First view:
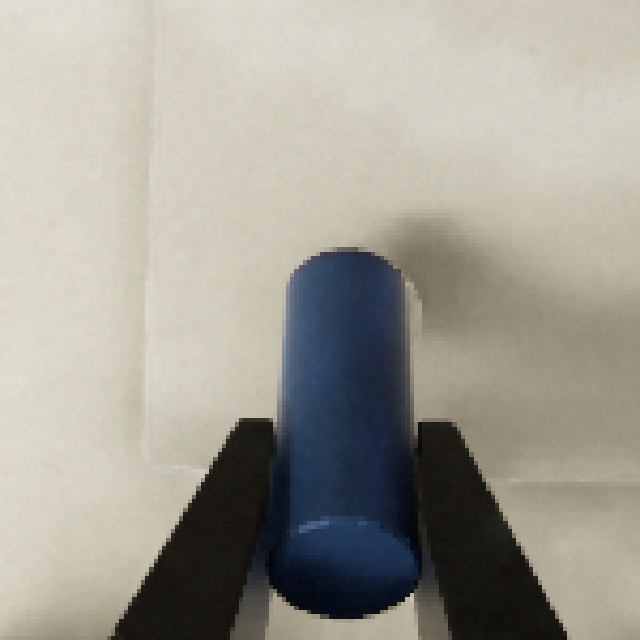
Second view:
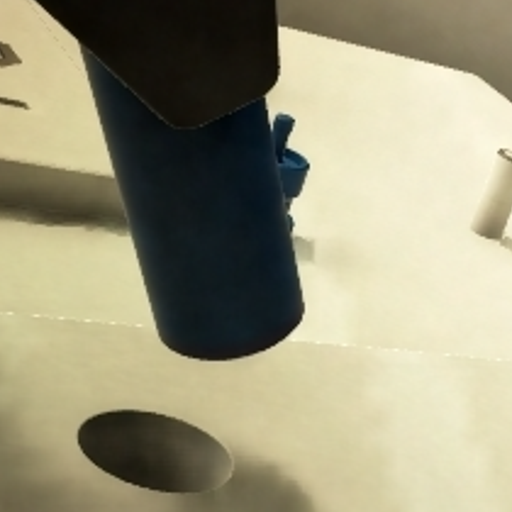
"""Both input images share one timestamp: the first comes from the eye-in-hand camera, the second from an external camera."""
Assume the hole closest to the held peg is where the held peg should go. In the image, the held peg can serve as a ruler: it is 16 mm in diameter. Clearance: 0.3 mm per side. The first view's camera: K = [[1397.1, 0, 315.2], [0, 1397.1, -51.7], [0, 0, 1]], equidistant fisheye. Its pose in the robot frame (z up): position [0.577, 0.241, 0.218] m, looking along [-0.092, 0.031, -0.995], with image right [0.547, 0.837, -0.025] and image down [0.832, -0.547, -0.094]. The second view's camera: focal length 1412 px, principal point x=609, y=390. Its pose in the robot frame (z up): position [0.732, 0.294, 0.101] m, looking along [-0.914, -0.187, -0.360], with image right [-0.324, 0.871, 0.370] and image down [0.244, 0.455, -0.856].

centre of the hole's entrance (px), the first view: x=362, y=315
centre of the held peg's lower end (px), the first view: x=346, y=296
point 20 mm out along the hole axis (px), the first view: x=363, y=341
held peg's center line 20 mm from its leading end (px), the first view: x=345, y=394
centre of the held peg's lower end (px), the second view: x=232, y=319
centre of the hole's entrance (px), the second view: x=157, y=449
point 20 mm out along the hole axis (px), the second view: x=205, y=291
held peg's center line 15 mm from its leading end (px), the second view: x=205, y=202
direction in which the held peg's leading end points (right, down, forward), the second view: [0.02, 0.78, 0.63]
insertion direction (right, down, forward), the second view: [-0.37, 0.86, 0.36]
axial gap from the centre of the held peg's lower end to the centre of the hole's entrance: 0.0158 m
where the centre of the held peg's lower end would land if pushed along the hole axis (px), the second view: x=194, y=440
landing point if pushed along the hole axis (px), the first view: x=346, y=279
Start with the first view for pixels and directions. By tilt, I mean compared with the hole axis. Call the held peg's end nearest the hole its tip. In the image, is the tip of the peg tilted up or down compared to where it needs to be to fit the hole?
up
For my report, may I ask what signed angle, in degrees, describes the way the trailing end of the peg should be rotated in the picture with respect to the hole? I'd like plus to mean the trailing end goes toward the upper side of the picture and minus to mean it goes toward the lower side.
+28°
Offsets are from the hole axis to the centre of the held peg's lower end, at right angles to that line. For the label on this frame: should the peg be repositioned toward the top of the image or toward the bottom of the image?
Bottom
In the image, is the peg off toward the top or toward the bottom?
Top
